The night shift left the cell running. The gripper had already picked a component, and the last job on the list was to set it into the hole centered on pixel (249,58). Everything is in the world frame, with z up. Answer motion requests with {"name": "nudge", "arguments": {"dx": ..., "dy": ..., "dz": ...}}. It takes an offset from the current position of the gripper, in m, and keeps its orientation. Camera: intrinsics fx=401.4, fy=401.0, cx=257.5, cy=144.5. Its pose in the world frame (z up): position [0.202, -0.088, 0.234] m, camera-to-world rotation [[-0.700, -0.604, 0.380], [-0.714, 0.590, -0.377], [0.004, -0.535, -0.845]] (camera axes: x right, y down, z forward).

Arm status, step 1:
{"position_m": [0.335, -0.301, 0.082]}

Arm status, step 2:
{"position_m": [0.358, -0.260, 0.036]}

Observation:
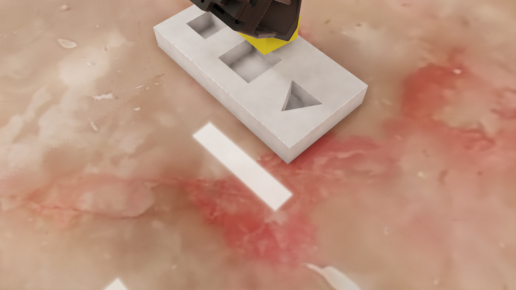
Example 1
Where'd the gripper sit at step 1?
[0.335, -0.301, 0.082]

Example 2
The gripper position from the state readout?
[0.358, -0.260, 0.036]
